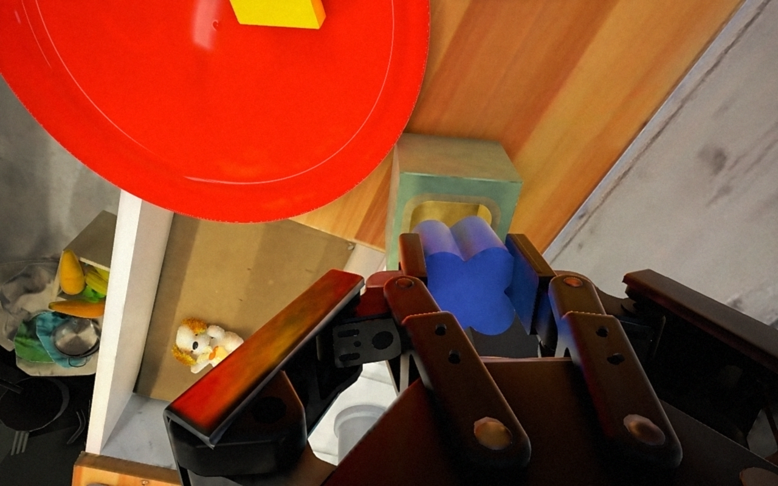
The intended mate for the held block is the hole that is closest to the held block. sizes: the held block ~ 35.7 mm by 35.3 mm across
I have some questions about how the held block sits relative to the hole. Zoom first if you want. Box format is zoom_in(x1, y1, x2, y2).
zoom_in(360, 180, 580, 400)
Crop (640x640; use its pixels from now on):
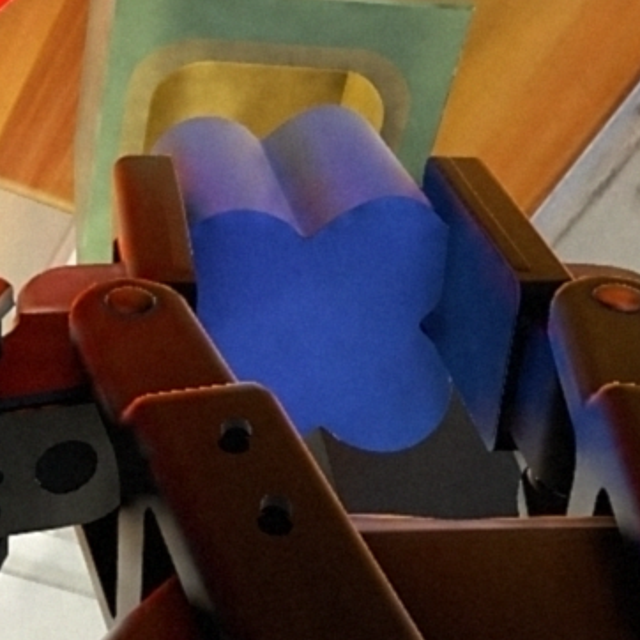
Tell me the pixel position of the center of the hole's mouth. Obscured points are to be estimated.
(255, 166)
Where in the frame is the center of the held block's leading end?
(266, 220)
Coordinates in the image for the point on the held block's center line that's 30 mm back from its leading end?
(300, 303)
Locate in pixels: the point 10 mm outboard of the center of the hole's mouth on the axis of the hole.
(264, 202)
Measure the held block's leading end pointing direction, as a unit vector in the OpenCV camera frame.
[-0.02, -0.34, 0.94]
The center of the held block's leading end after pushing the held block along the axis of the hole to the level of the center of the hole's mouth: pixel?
(256, 178)
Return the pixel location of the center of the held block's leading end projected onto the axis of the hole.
(265, 208)
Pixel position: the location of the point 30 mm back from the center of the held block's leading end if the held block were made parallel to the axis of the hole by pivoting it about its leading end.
(295, 350)
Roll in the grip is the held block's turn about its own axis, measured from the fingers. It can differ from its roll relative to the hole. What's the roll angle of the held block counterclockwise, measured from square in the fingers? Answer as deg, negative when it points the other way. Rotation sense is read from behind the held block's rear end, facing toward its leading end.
5
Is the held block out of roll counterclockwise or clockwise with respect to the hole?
Counterclockwise
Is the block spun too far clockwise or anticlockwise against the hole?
anticlockwise
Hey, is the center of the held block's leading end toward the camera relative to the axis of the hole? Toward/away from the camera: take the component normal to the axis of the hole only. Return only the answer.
No
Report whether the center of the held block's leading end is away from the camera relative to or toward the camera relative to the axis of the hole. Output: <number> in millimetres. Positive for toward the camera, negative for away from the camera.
-2.2
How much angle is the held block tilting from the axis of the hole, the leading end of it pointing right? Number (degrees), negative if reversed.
-4
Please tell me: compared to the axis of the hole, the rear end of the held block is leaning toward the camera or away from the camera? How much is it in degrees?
Toward, 14 deg
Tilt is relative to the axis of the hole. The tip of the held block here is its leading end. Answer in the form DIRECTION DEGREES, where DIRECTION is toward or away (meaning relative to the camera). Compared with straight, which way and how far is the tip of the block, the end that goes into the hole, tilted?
away 14
